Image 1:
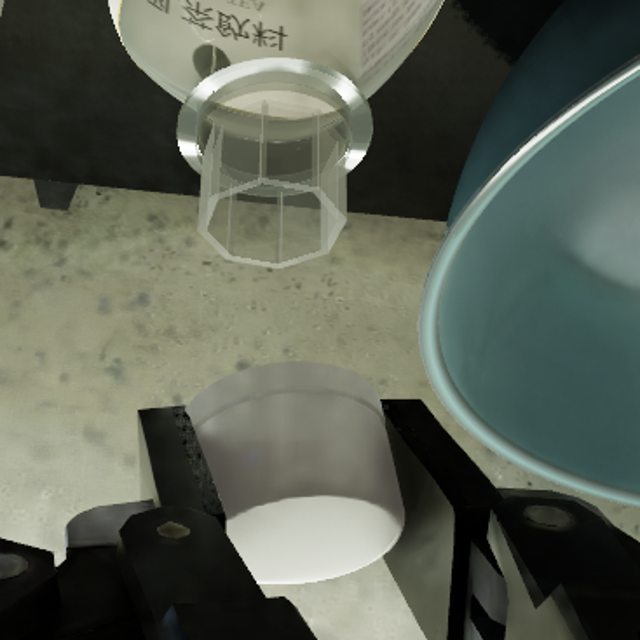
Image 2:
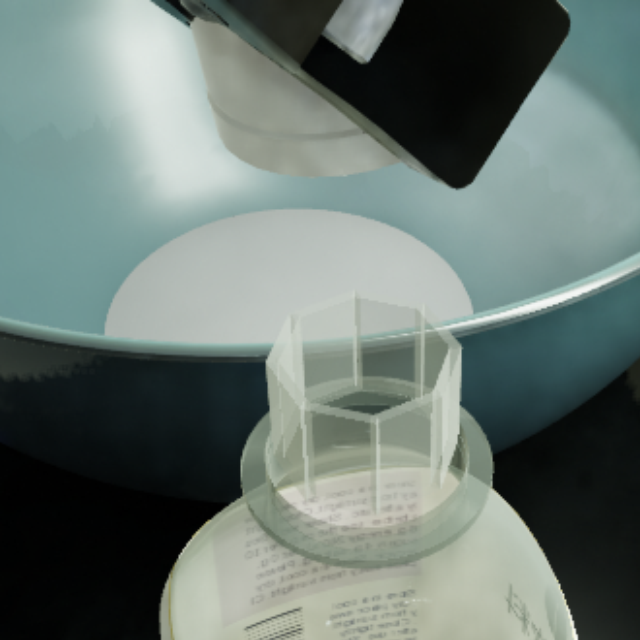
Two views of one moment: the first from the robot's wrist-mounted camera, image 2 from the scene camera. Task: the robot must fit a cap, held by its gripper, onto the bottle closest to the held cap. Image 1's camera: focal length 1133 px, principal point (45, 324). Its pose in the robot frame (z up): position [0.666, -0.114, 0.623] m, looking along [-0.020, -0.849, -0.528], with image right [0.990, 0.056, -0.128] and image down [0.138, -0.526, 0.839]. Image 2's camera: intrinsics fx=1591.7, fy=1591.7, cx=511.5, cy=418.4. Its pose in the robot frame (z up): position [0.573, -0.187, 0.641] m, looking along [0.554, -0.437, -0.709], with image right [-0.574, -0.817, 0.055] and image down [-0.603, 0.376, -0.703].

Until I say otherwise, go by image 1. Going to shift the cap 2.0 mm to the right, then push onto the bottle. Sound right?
No. That move goes the wrong way. Swing the cap's tail end 9.5° to the left and 5.0° away from the viewer, pivoting on its leading end. Shift the cap 2.0 mm to the left. Then slide it straight on.
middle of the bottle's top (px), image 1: (270, 225)
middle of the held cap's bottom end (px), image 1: (278, 419)
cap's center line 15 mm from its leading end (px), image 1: (295, 510)
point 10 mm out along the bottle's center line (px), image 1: (268, 275)
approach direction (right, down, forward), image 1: [0.13, -0.84, 0.53]
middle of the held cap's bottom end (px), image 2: (351, 101)
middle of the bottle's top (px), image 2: (364, 353)
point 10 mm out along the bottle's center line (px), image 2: (363, 291)
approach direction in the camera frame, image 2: [-0.06, 0.70, 0.71]
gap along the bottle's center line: 35.4 mm
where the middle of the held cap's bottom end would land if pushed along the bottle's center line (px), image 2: (355, 343)
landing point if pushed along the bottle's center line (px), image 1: (283, 227)
